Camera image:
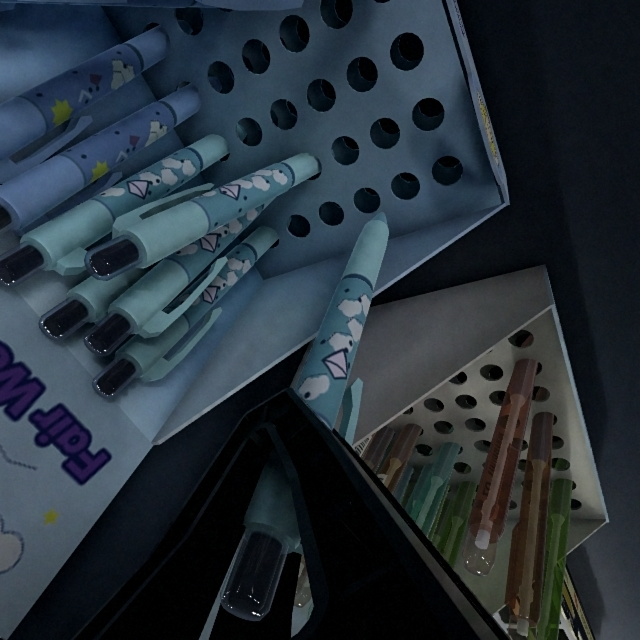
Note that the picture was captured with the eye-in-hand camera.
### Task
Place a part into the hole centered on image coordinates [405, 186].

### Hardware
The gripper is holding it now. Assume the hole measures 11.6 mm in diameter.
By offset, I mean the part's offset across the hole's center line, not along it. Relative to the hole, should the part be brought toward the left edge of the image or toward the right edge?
It should be brought toward the right edge.

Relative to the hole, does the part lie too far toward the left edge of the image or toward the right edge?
It lies too far toward the left edge.

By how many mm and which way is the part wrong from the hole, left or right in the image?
5.1 mm left

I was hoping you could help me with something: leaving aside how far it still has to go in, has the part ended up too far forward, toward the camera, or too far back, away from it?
back
